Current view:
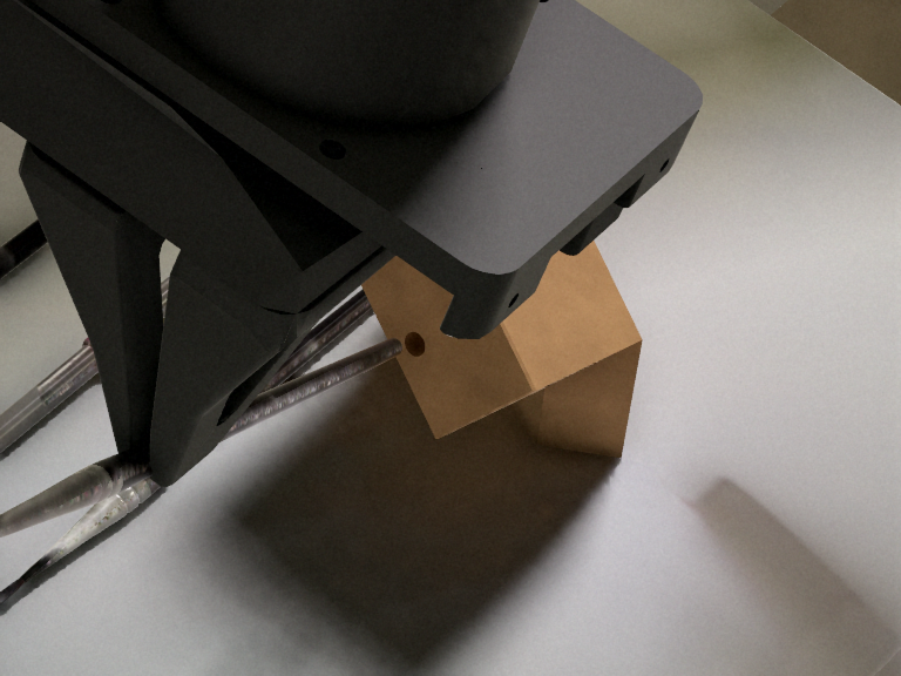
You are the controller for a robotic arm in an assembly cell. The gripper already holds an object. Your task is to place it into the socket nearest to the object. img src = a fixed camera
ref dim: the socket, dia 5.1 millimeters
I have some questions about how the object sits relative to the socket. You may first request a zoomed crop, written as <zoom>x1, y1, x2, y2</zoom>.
<zoom>280, 240, 490, 450</zoom>
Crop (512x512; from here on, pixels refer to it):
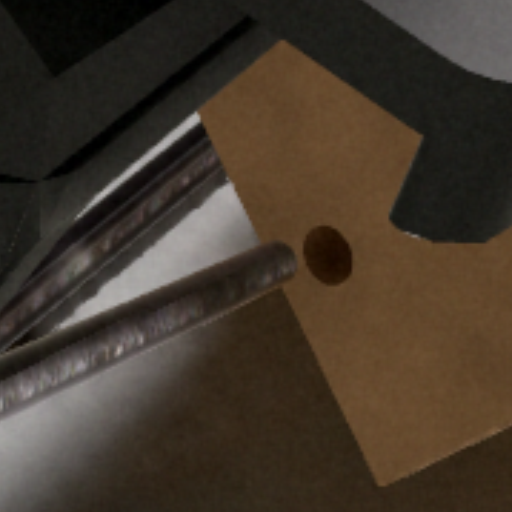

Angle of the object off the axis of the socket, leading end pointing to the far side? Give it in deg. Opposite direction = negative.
+17

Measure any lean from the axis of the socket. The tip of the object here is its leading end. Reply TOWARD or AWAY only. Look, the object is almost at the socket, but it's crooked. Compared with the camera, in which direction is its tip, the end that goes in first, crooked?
AWAY

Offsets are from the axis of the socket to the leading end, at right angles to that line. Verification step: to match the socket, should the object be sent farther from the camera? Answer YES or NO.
YES

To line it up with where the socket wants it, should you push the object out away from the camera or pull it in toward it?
Push out

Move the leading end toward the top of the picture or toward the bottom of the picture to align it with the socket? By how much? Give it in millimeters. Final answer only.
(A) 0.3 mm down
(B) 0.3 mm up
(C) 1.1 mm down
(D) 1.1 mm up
C

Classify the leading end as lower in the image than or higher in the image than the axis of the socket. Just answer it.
Higher
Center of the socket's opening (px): [327, 255]
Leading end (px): [284, 259]
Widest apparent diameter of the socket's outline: 63 px
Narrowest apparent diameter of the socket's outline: 47 px
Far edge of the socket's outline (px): [306, 264]
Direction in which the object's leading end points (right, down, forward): [0.37, -0.17, 0.91]
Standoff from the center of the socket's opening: 7.3 mm
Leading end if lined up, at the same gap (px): [273, 279]
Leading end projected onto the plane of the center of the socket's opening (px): [338, 235]
